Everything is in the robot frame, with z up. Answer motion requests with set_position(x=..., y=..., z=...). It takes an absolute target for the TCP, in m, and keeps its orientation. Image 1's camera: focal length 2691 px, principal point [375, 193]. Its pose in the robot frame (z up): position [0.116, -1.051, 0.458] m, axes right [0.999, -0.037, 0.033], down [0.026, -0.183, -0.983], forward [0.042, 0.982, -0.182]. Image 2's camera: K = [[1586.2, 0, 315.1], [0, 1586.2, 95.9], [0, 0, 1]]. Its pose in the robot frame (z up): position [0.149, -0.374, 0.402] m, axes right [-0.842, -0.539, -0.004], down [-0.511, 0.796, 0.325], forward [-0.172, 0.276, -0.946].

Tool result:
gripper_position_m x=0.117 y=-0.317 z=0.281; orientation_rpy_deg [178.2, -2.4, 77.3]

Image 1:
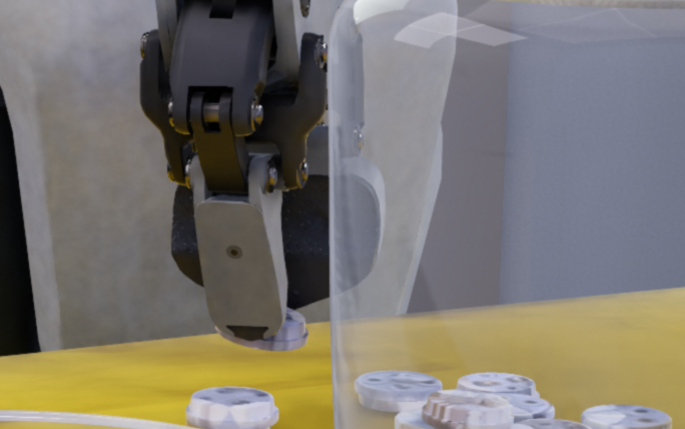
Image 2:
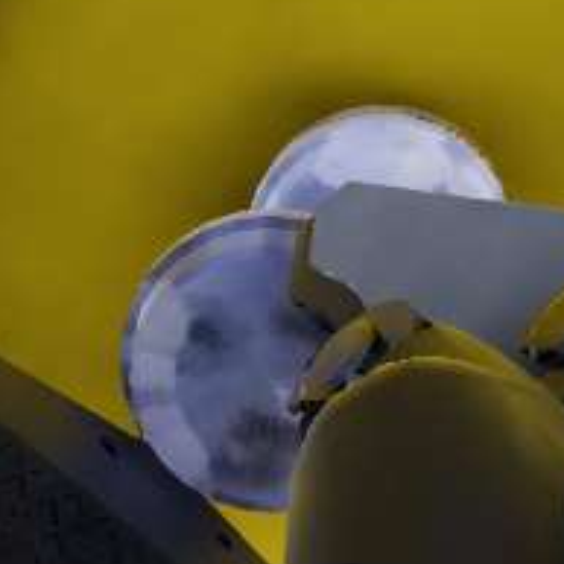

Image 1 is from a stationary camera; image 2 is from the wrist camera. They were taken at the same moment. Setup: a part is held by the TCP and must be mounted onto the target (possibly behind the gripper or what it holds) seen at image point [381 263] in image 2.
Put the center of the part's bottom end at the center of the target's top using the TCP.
set_position(x=0.109, y=-0.323, z=0.265)
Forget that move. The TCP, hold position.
set_position(x=0.117, y=-0.317, z=0.281)
